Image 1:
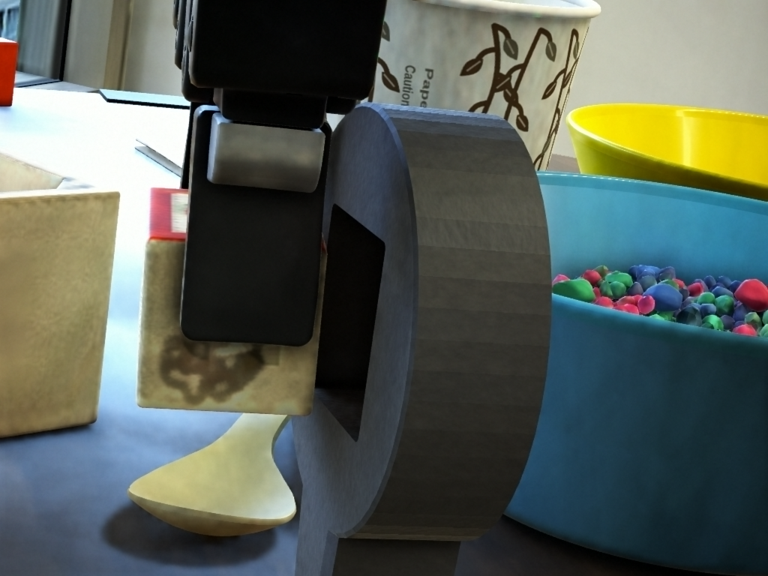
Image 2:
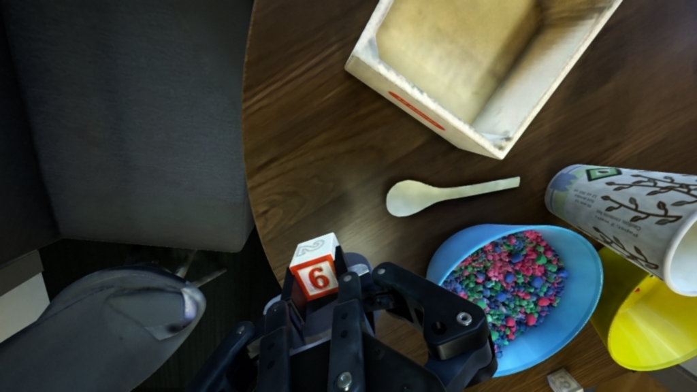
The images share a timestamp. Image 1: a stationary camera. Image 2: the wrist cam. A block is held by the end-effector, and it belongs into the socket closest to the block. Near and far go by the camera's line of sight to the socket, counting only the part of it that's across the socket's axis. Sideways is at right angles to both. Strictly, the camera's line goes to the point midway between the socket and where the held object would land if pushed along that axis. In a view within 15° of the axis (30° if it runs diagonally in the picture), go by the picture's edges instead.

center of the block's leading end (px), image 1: (313, 304)
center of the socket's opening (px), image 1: (344, 318)
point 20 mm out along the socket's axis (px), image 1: (231, 311)
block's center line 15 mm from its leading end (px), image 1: (227, 299)
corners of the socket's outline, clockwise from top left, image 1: (333, 199), (386, 244), (357, 447), (308, 385)
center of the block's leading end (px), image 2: (328, 281)
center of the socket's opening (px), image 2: (325, 287)
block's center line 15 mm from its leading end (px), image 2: (321, 264)
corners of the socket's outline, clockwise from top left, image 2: (307, 283), (342, 263), (348, 293), (305, 316)
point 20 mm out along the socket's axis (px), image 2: (311, 269)
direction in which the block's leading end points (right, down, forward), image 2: [0.35, 0.89, 0.30]
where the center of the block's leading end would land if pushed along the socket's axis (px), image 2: (331, 285)
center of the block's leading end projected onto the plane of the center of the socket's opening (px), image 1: (338, 305)

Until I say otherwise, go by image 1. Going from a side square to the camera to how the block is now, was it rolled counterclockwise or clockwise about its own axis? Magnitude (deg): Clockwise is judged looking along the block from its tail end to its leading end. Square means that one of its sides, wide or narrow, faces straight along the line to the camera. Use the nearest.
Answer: 21 deg clockwise

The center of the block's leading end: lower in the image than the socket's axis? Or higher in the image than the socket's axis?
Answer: higher

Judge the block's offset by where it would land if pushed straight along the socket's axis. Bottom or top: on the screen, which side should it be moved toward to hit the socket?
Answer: bottom

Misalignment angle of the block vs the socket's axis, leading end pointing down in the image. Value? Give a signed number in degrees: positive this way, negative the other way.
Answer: 0

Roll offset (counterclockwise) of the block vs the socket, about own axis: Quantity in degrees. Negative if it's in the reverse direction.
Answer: -7

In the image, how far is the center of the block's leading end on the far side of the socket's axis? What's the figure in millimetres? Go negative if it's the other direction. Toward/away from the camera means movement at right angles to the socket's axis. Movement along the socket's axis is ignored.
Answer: 4.7

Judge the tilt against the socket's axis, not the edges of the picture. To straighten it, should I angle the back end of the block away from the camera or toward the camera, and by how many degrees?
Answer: Toward the camera, 10 degrees

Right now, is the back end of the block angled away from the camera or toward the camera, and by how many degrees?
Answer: Away from the camera, 10 degrees
